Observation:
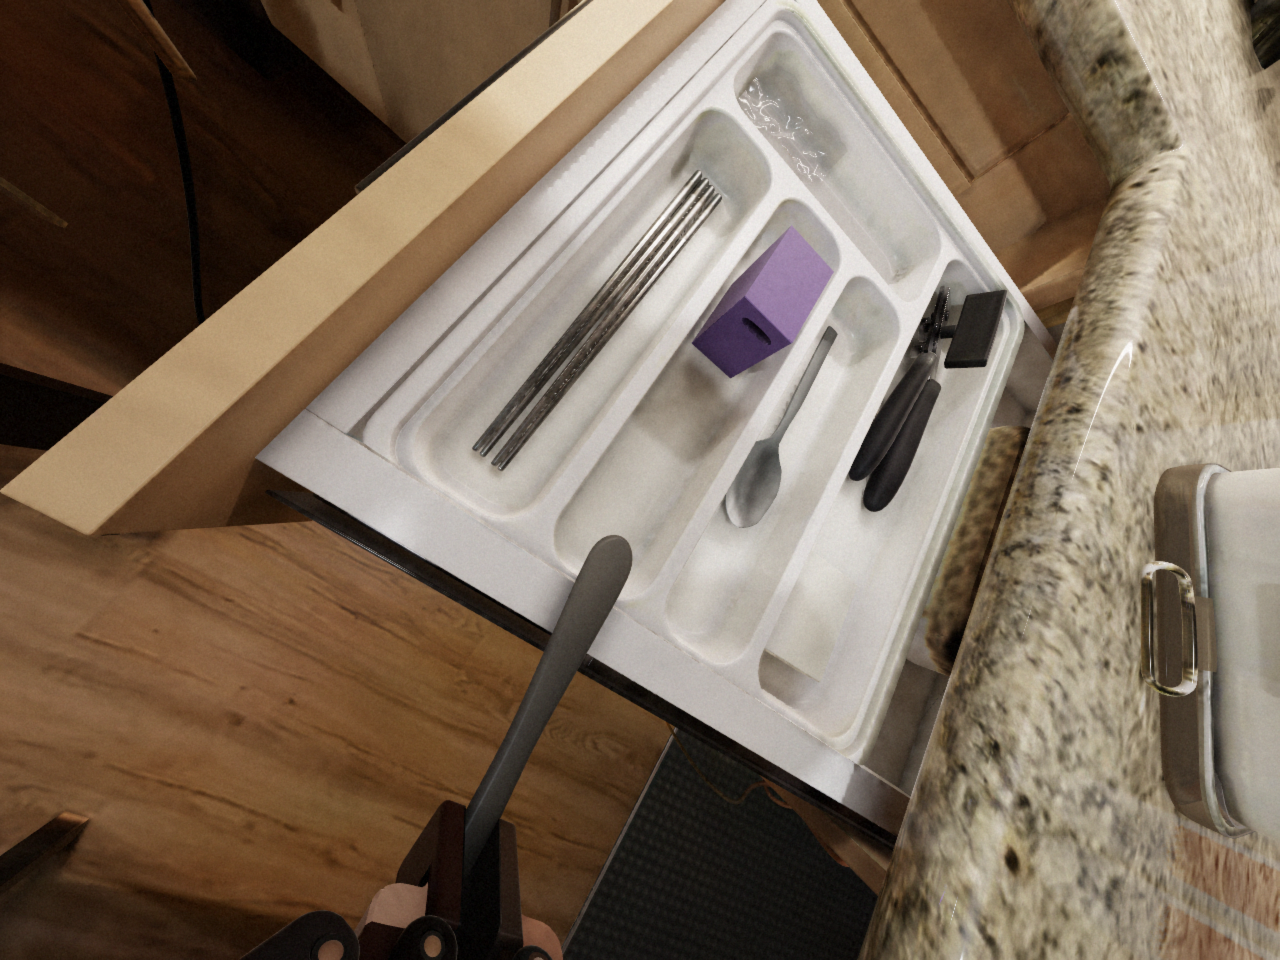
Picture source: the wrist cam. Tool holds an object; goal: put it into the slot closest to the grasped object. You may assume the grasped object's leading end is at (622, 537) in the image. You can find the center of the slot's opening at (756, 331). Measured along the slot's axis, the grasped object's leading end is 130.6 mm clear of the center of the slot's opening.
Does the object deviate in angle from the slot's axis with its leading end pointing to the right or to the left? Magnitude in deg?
left, 5 degrees
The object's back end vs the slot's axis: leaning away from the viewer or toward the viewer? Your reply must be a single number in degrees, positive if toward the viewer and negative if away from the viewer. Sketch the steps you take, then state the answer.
If it were straight, the object would be seen about 84° from end-on
It's seen about 72° from end-on
Its back end leans 84 - 72 = 12° toward the viewer, so its leading end points away from the viewer
So: 12
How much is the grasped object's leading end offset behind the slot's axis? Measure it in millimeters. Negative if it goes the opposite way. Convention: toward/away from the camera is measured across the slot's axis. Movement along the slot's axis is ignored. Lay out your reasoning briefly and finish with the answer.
Leading end at (622, 537), slot at (756, 331)
Gap along the axis ≈ 130.6 mm
Pushed straight in, it lands at (756, 325)
Its miss has a component of 5.3 px toward the viewer
Scale that way ≈ 1.43 px/mm
Offset = 5.3 / 1.43 = 3.7 mm
So: -3.7
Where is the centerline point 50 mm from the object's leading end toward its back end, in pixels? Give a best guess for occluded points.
(562, 652)
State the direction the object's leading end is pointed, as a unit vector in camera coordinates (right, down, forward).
[0.42, -0.78, 0.46]
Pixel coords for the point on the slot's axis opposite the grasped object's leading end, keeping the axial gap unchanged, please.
(625, 540)
